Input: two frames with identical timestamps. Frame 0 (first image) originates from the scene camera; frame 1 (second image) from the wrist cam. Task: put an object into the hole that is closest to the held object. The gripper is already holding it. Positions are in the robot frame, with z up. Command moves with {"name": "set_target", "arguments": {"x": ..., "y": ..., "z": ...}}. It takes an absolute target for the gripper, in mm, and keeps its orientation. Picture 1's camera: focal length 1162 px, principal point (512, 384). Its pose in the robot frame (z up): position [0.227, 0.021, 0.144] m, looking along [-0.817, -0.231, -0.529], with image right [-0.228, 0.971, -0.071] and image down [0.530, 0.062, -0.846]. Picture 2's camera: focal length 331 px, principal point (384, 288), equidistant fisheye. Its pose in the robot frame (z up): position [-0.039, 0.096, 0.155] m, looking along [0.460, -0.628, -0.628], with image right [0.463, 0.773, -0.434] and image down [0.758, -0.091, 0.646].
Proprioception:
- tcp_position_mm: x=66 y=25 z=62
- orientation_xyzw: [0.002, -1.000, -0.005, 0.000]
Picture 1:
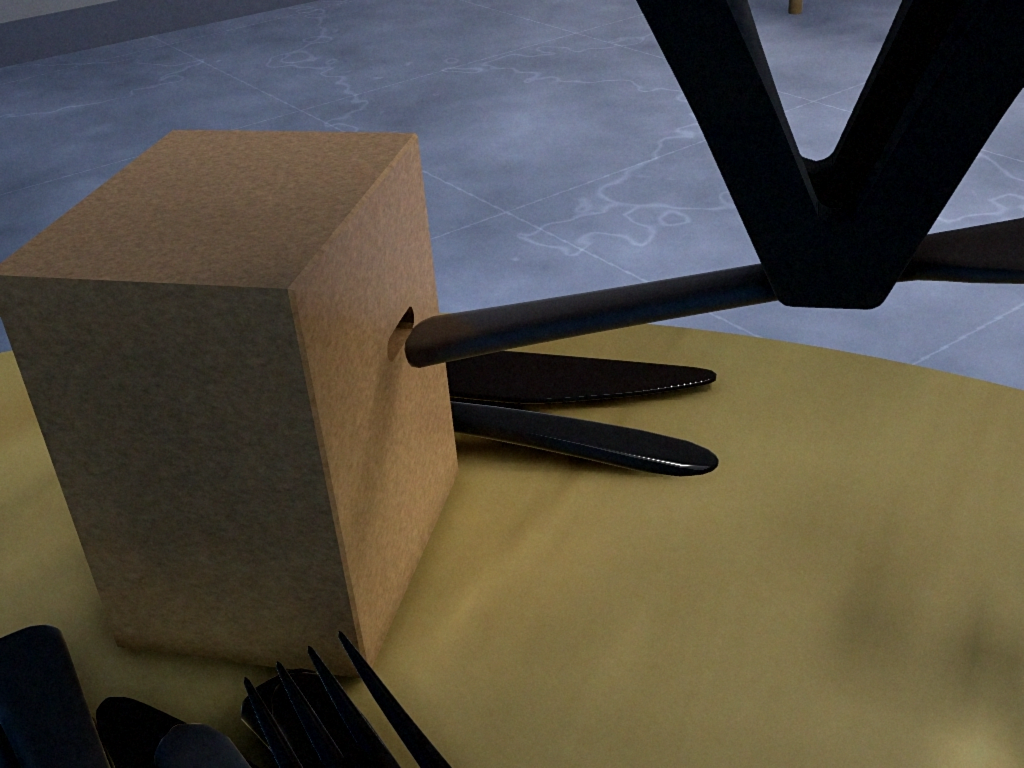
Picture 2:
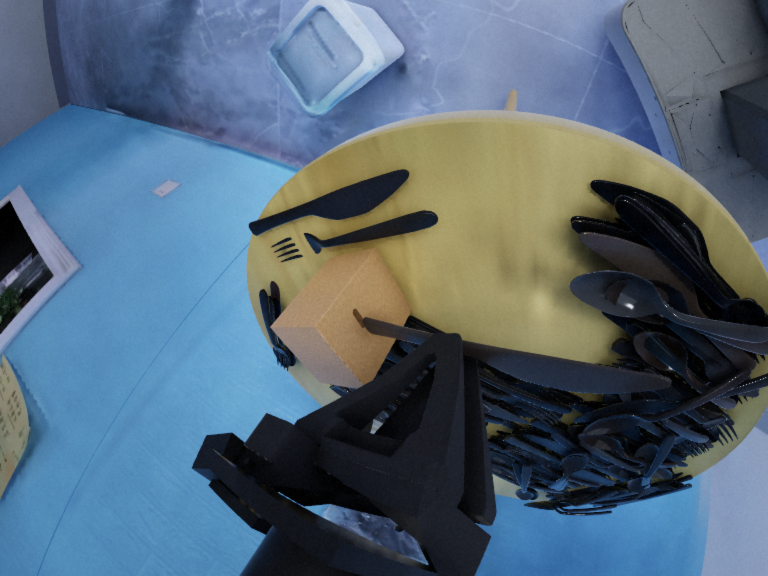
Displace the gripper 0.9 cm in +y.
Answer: {"name": "set_target", "arguments": {"x": 66, "y": 34, "z": 62}}
